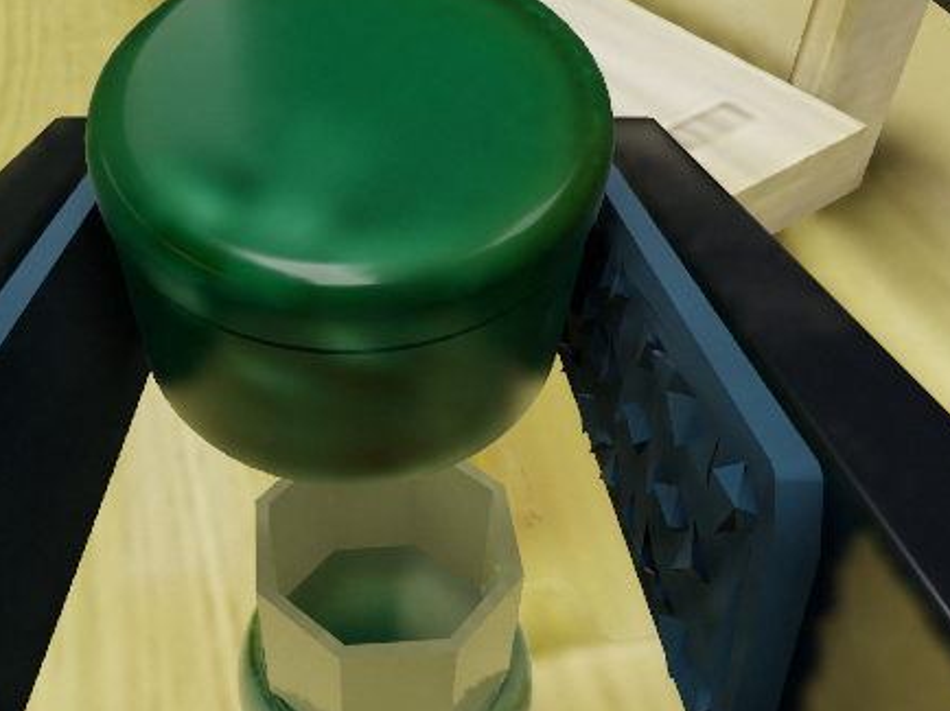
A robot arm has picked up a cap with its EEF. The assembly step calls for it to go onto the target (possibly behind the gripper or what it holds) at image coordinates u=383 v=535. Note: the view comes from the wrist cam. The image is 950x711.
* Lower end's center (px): (349, 303)
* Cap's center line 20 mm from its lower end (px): (347, 124)
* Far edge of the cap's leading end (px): (351, 156)
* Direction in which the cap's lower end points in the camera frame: [0.04, 0.61, 0.79]
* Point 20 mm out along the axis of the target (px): (384, 407)
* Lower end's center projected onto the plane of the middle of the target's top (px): (354, 537)
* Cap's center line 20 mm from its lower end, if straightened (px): (345, 94)
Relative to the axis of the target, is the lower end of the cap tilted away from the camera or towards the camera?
Away
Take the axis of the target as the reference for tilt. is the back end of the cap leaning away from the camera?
no
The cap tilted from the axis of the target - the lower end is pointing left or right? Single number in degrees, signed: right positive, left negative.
-1
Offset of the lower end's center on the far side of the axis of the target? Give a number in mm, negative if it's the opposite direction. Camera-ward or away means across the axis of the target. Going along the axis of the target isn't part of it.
-0.2
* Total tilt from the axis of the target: 10°
